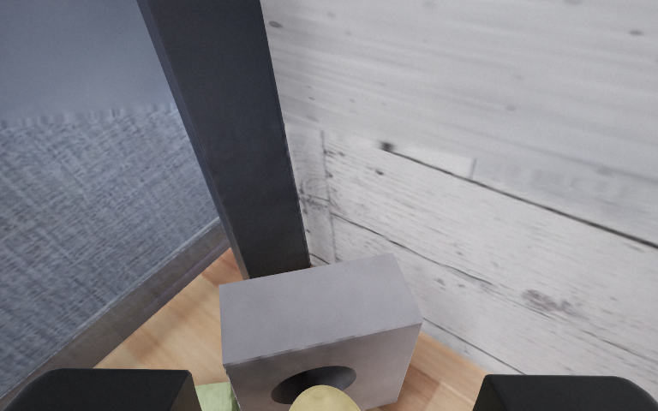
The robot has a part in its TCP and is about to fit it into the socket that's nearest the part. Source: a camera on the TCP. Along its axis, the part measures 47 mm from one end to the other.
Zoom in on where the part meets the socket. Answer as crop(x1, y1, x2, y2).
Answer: crop(250, 241, 420, 411)
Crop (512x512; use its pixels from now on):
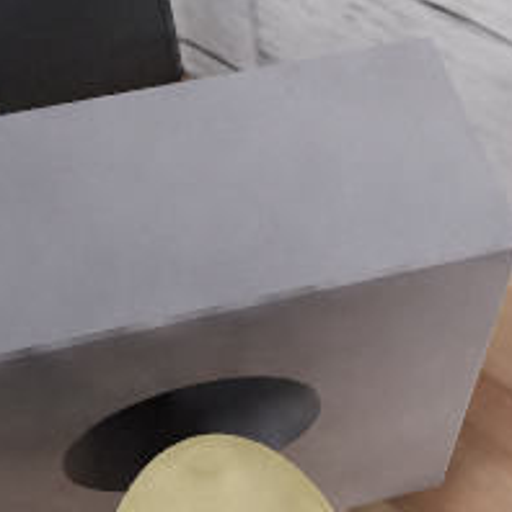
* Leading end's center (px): (195, 444)
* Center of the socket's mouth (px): (194, 437)
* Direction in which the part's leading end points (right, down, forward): [-0.24, -0.63, 0.74]
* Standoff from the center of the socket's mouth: 2.5 mm
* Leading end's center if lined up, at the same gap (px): (198, 455)
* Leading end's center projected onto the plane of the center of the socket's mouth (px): (191, 426)
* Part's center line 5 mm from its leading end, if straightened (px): (203, 482)
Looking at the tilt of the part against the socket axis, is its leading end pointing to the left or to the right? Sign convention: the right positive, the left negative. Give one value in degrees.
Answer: -0.6
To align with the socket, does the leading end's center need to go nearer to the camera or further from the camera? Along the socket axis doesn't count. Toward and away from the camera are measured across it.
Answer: Further
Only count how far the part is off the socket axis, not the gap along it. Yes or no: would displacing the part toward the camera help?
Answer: No
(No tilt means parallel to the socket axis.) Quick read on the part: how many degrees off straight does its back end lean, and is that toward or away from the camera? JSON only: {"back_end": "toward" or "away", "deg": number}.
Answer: {"back_end": "toward", "deg": 2.9}
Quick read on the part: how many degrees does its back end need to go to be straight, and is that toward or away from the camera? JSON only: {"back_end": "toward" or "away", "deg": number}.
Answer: {"back_end": "away", "deg": 2.9}
